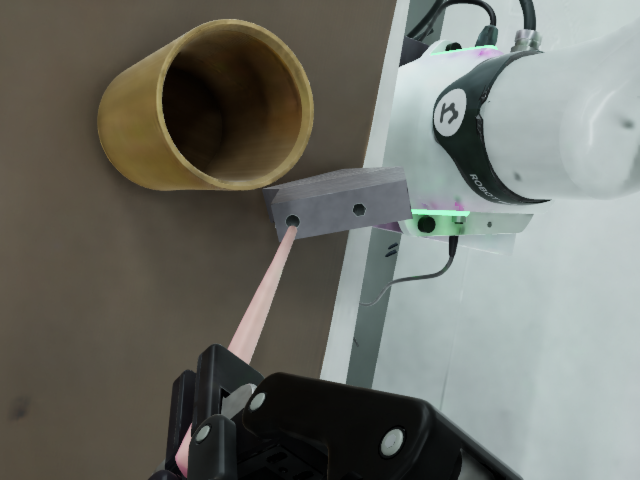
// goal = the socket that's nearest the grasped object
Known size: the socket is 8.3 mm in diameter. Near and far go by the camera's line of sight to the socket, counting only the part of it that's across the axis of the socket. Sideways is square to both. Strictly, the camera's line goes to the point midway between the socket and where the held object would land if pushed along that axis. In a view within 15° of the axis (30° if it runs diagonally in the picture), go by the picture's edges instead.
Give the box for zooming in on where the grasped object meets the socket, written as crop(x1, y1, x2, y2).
crop(250, 160, 350, 260)
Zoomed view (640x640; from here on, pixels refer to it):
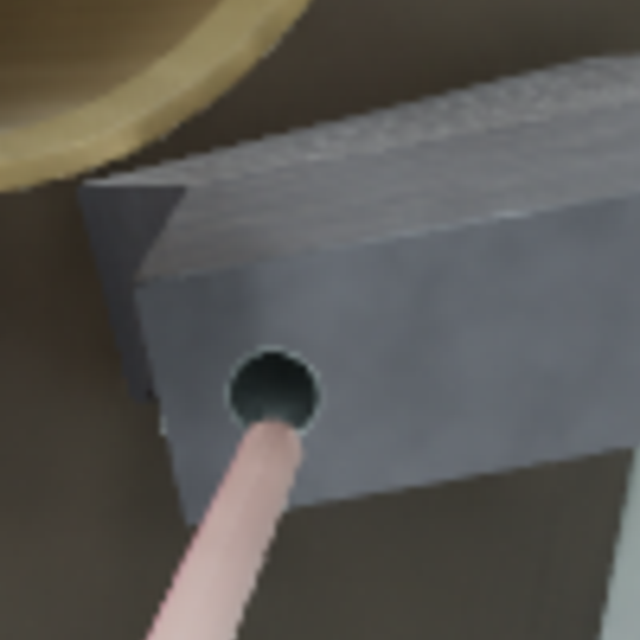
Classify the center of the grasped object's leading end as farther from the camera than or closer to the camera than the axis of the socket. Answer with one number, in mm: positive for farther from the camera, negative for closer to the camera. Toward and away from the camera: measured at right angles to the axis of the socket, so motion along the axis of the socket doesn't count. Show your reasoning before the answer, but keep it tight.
Leading end at (273, 446), socket at (274, 395)
Gap along the axis ≈ 42.3 mm
Pushed straight in, it lands at (323, 325)
Its miss has a component of 82.6 px closer to the camera
Scale that way ≈ 10.26 px/mm
Offset = 82.6 / 10.26 = 8.1 mm
=> -8.1
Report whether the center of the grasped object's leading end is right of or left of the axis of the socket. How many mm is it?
1.7 mm right
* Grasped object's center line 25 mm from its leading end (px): (239, 525)
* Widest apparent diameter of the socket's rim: 89 px
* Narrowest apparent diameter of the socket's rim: 85 px
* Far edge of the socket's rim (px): (257, 434)
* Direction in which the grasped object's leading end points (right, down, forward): [0.07, -0.27, 0.96]
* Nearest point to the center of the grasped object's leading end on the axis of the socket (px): (219, 521)
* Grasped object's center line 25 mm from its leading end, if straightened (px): (239, 530)
